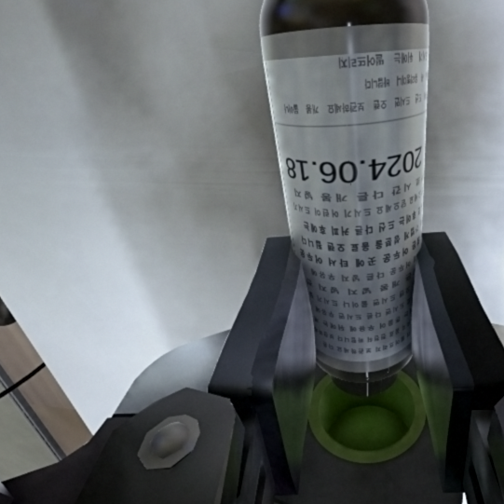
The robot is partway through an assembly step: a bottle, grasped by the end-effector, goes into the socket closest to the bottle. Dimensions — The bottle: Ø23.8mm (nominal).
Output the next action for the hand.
Move the bottle 3.3 mm to the far side. Then slide it straight in.
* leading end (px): [364, 367]
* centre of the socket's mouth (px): [366, 404]
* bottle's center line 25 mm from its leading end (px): [358, 276]
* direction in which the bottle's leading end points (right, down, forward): [0.07, 0.88, 0.48]
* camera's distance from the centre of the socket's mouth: 10.2 cm
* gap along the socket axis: 17.1 mm
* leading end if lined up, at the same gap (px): [363, 357]
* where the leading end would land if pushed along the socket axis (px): [366, 416]
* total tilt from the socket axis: 0 deg
